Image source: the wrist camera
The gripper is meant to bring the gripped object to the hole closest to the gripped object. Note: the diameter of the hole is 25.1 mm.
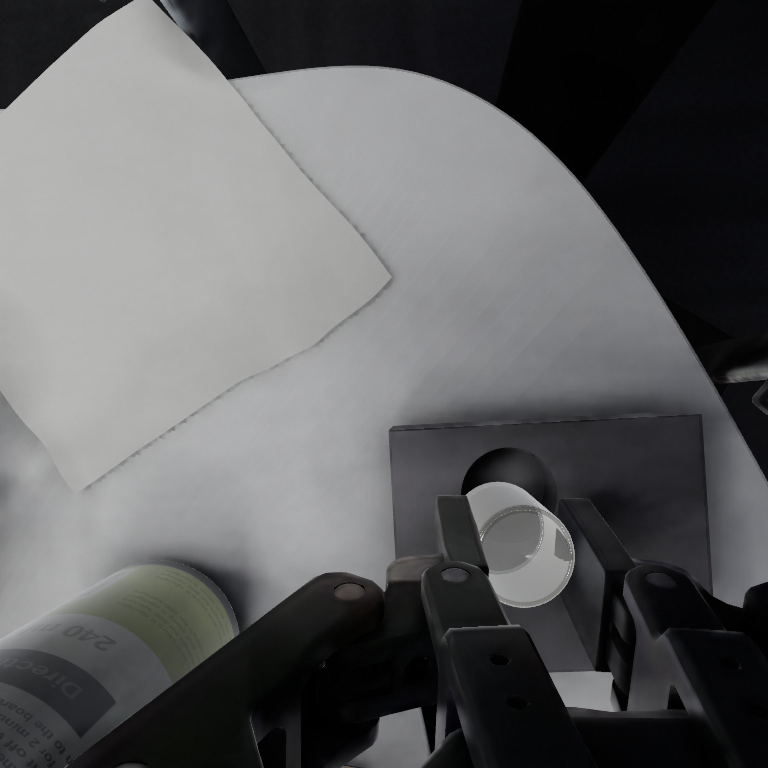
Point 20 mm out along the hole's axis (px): (518, 507)
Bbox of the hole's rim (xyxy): [461, 447, 557, 543]
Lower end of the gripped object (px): (498, 528)
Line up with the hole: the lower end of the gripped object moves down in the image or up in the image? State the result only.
Up
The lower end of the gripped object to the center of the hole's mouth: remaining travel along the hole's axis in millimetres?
Unclear when looking along the axis: roughly 0 to 7 mm. A look from the side would help.
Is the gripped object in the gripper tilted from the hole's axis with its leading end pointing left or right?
Left
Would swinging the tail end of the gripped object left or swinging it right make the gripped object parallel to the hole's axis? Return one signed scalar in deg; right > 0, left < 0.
-4
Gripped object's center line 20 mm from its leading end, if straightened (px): (506, 544)
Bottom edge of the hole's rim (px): (509, 543)
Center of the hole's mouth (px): (509, 495)
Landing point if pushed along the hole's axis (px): (497, 526)
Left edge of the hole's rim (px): (461, 494)
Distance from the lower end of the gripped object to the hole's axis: 9 mm
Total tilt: 4°
